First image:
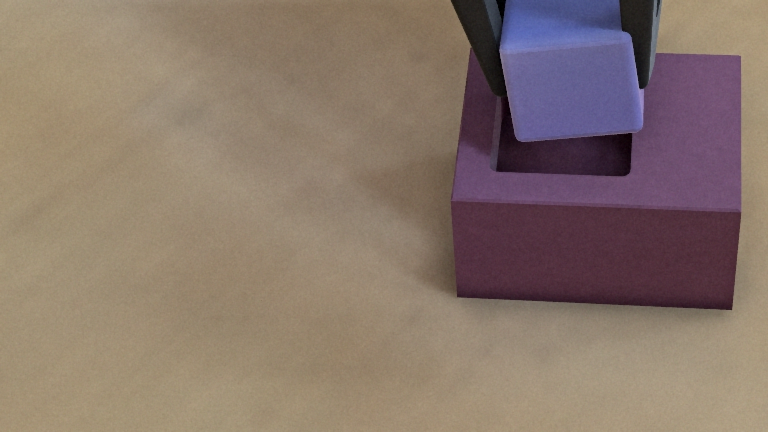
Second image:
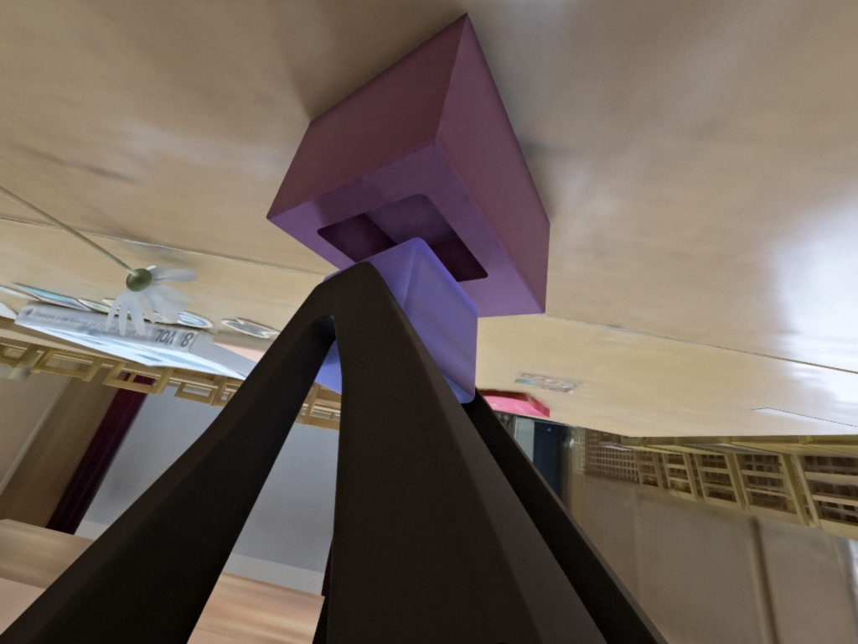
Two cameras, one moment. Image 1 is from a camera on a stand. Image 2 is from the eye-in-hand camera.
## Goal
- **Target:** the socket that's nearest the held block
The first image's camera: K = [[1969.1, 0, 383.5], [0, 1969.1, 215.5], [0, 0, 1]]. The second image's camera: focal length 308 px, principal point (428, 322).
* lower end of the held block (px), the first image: (581, 101)
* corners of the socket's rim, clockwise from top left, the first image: (500, 68), (635, 73), (630, 176), (488, 171)

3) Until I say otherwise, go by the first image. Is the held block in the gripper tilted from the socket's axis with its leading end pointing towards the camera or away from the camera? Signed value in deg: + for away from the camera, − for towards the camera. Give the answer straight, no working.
-10

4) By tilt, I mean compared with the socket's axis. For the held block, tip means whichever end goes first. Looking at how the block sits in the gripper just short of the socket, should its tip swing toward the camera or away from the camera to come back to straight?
Its tip should swing 10° away from the camera.

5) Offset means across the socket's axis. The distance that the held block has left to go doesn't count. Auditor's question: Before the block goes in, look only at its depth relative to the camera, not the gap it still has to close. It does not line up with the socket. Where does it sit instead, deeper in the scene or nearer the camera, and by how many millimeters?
Nearer the camera, 1.7 mm

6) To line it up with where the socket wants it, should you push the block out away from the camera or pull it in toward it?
Push out

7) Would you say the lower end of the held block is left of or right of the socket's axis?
right
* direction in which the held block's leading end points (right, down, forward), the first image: [0.19, 0.78, 0.59]
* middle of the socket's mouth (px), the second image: (404, 254)

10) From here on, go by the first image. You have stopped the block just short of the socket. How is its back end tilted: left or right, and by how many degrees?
Left, 8°

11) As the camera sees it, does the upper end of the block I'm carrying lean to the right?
No
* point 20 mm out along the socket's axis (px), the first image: (563, 58)
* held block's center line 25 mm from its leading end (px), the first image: (567, 8)
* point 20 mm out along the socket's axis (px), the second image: (386, 327)

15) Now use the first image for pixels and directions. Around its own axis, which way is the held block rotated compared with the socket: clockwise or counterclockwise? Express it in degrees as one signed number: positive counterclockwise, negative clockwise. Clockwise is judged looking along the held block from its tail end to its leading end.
1
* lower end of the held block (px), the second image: (403, 291)
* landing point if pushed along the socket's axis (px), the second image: (410, 264)
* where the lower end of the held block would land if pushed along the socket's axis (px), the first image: (581, 126)
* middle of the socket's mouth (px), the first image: (563, 121)
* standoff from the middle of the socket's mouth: 8.1 mm

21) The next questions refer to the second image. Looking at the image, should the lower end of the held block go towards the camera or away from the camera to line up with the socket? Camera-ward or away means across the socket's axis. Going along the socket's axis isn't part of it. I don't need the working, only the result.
towards

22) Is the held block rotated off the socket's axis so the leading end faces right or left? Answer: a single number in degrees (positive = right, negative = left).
-1
